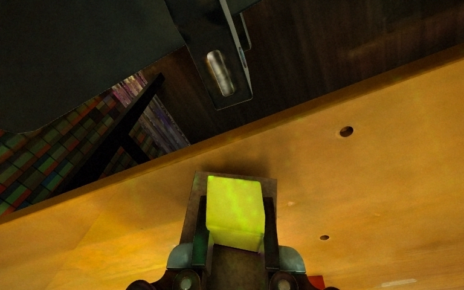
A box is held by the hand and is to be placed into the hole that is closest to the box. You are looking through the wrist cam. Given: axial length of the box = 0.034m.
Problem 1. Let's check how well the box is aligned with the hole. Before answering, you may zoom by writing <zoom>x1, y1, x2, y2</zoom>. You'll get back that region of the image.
<zoom>160, 180, 270, 290</zoom>
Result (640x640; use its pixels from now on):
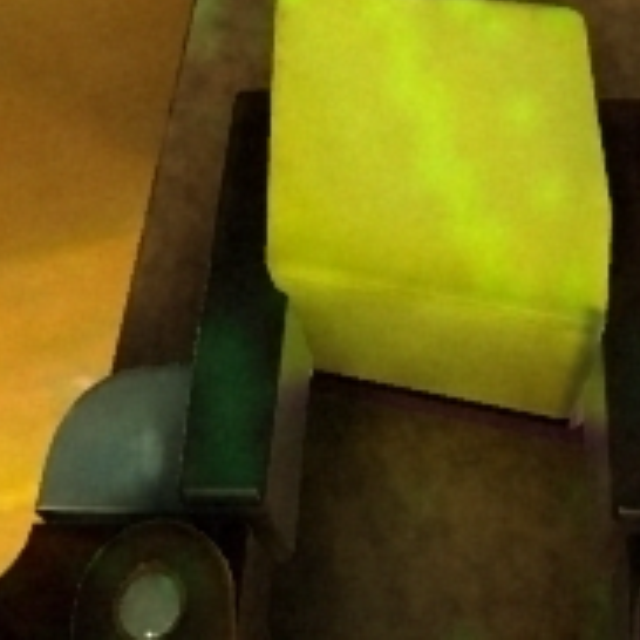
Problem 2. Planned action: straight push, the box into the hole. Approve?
Not yet. Tilt the box's rear end 4 degrees toward the bottom of the picture, pivoting on its leading end. Shift the box 0.0006 m to the right. Then guide it straight in.
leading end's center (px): [432, 257]
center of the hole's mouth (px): [438, 257]
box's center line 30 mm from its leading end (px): [429, 154]
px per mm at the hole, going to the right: 9.2
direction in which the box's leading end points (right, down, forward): [0.02, 0.59, 0.81]
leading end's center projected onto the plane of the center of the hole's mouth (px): [432, 260]
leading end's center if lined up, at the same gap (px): [438, 255]
